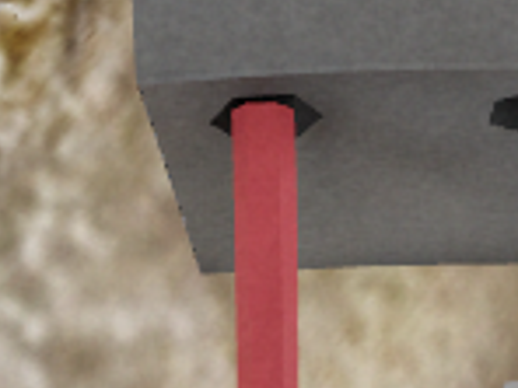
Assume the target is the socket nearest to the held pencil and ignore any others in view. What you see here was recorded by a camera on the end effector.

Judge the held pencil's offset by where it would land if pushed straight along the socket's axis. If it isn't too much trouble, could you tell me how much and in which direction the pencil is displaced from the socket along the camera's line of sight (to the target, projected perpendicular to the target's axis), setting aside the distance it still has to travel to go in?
3.3 mm toward the camera
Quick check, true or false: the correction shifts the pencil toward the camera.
False
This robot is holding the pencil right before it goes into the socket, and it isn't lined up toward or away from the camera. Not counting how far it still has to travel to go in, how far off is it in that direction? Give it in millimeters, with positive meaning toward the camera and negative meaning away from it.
+3.3 mm
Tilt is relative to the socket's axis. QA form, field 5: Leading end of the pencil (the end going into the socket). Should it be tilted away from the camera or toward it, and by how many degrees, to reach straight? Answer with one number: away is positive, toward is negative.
10.7°
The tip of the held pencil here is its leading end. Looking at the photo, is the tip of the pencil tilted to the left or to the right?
To the right.
